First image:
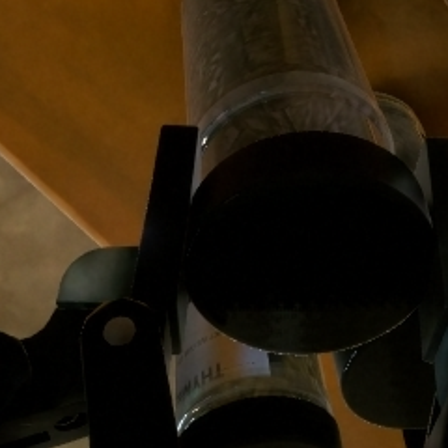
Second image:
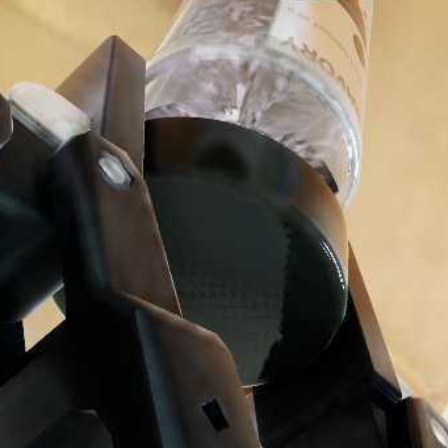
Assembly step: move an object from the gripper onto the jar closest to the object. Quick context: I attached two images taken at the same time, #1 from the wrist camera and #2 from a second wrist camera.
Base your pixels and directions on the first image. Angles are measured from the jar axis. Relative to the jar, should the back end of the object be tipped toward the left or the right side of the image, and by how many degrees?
Toward the right side, 5 degrees
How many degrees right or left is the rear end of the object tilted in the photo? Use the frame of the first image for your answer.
5° left.
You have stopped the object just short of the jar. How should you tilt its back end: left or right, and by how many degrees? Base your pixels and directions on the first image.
Right, 5°
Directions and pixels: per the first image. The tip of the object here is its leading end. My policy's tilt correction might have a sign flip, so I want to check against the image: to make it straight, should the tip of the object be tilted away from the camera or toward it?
The tip should be tilted toward the camera.
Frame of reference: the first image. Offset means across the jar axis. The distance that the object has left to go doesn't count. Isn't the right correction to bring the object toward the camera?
No
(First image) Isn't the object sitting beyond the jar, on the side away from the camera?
No
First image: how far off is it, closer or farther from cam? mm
closer, 2.4 mm
